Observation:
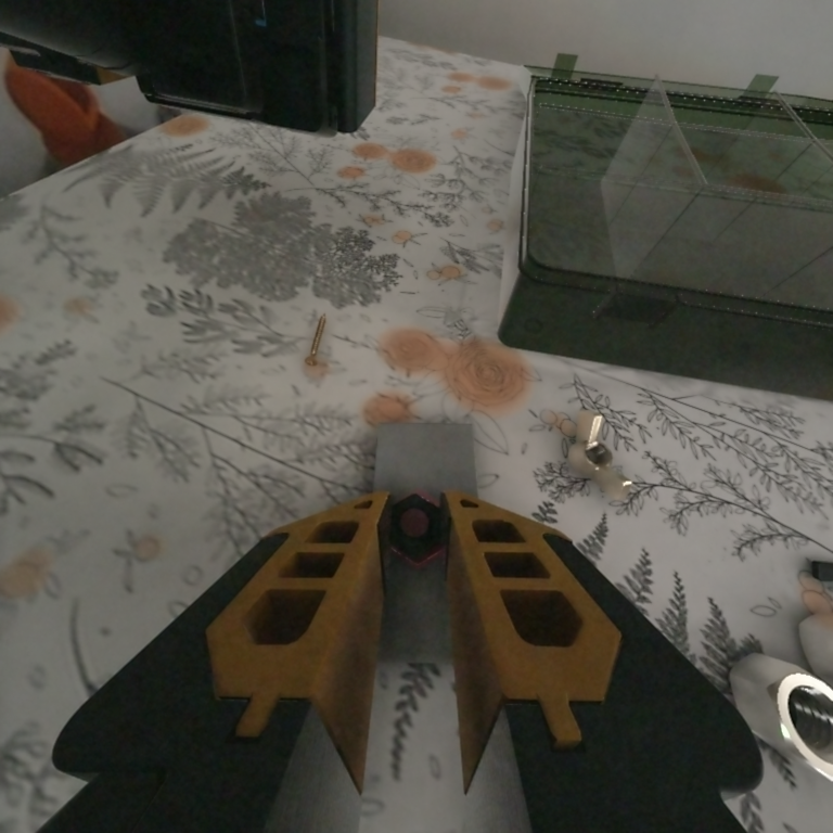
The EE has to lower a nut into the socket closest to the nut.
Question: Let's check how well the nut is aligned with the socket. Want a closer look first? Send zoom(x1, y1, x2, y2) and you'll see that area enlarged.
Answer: zoom(340, 450, 480, 590)
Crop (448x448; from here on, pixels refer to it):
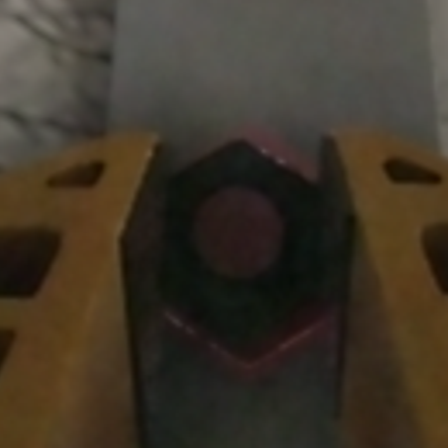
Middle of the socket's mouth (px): (250, 248)
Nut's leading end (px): (239, 229)
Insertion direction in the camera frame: [-0.03, 0.42, 0.90]
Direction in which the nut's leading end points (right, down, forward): [0.01, 0.26, 0.96]
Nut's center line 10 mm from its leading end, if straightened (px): (241, 221)
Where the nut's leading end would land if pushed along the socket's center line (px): (238, 232)
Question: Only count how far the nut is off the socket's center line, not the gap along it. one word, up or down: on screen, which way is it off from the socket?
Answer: up
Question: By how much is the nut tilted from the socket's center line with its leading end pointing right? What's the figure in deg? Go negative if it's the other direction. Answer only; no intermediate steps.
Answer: 2
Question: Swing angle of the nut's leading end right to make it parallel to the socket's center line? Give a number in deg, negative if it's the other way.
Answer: -2
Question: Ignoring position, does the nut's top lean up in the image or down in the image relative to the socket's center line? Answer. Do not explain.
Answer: Down
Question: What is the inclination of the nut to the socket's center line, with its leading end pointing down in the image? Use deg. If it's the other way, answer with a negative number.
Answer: -10
